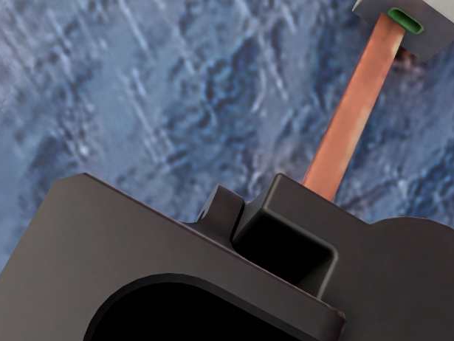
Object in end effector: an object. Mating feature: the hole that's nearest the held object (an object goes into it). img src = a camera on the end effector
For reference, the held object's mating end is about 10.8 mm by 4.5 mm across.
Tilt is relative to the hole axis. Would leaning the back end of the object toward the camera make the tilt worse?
Yes
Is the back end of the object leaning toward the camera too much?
Yes
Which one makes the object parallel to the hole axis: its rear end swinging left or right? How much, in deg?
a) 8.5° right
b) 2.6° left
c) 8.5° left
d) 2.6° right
b
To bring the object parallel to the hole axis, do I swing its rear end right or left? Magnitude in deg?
left, 2.6°
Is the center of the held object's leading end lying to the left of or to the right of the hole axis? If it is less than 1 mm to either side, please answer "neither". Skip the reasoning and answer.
left
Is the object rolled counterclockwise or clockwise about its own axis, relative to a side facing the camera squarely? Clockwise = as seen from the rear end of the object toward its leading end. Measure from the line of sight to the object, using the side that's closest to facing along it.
clockwise
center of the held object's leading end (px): (393, 21)
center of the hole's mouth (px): (405, 20)
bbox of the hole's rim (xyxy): [390, 9, 421, 32]
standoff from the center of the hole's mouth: 2.4 mm
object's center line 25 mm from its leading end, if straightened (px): (358, 87)
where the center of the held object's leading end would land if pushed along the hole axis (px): (396, 15)
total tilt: 14.3°
